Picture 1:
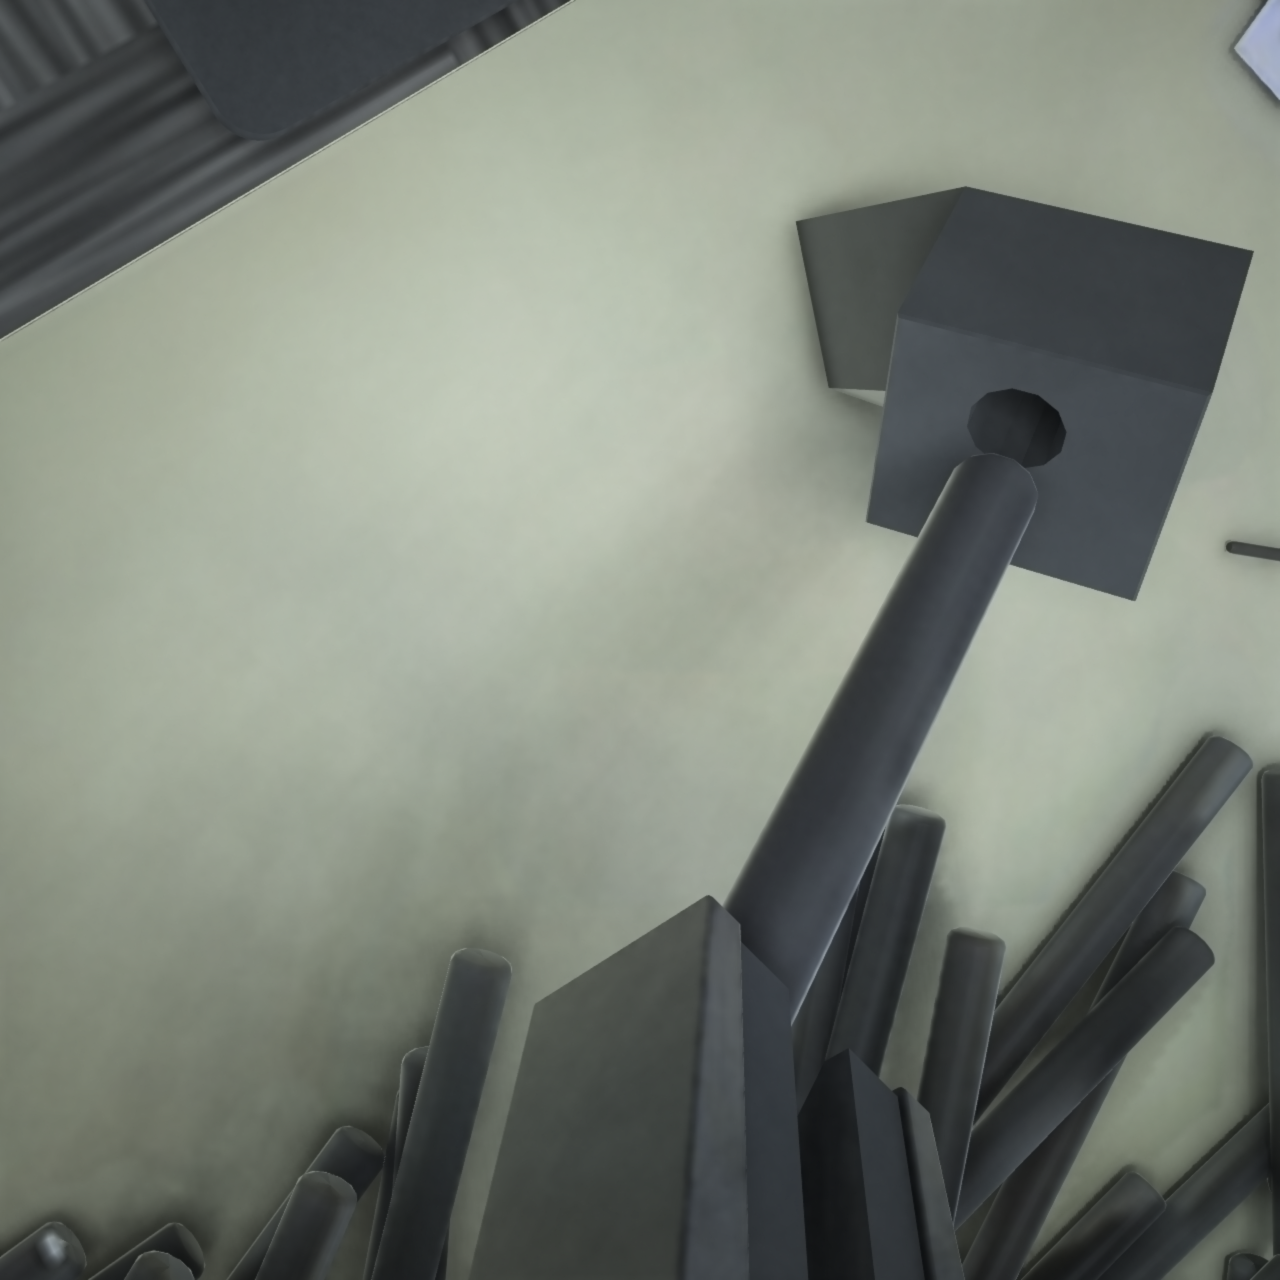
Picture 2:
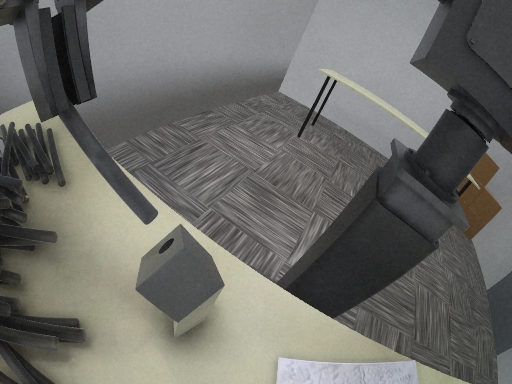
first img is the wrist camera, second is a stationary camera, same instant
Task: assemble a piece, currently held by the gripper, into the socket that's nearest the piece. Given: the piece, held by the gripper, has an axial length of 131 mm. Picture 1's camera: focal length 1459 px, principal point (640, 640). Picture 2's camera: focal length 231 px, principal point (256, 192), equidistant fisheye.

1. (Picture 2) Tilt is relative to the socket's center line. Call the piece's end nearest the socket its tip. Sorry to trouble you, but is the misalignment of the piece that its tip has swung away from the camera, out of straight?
No

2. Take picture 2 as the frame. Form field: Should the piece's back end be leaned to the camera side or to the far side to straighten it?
The back end should be leaned 3.5° to the camera side.

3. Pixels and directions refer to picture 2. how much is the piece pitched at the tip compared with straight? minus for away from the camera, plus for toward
+3.5°

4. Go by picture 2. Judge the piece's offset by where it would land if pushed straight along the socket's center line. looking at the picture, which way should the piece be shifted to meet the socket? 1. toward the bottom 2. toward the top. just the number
1

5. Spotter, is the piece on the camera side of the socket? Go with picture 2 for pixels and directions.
Yes
